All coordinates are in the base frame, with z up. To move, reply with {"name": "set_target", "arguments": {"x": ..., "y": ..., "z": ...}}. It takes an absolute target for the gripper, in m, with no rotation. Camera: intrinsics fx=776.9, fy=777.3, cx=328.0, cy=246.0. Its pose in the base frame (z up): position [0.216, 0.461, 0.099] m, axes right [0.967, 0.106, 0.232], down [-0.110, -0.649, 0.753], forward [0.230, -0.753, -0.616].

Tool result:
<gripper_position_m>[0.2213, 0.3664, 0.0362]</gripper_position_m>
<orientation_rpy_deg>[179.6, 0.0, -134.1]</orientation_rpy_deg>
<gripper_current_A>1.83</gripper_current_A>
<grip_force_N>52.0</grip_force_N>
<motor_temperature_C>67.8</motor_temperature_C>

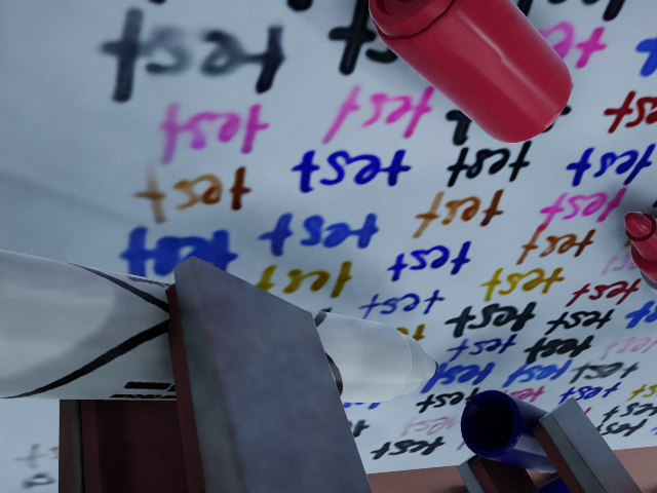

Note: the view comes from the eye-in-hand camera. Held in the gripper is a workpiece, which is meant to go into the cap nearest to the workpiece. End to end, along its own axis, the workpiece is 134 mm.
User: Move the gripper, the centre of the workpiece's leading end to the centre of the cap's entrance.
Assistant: {"name": "set_target", "arguments": {"x": 0.2358, "y": 0.3501, "z": 0.0441}}
